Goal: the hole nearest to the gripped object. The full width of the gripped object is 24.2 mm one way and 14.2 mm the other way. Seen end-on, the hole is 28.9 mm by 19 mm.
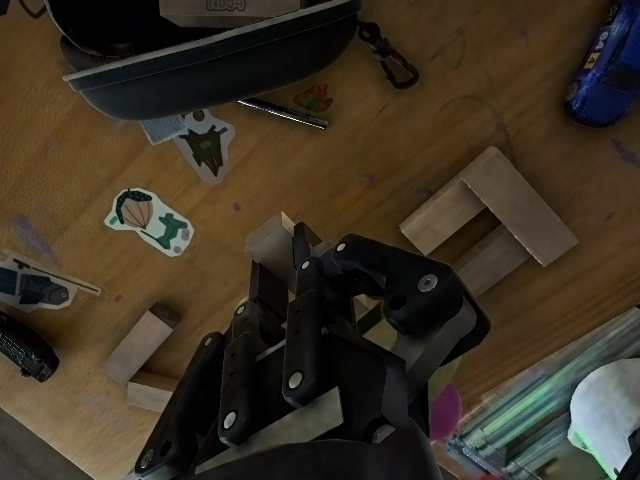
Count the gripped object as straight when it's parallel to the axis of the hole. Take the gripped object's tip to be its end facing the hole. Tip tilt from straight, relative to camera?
20° away from the camera.
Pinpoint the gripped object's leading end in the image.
(350, 311)
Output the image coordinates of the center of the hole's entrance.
(362, 325)
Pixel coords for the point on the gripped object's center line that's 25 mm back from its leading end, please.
(324, 287)
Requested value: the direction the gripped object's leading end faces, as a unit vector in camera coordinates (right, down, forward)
[0.61, 0.62, 0.50]
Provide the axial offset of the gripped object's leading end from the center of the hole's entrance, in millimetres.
11.0 mm
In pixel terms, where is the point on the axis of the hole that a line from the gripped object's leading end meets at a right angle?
(349, 313)
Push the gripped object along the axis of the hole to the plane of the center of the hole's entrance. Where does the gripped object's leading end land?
(363, 323)
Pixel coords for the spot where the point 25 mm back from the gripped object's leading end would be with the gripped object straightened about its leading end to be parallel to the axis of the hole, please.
(319, 284)
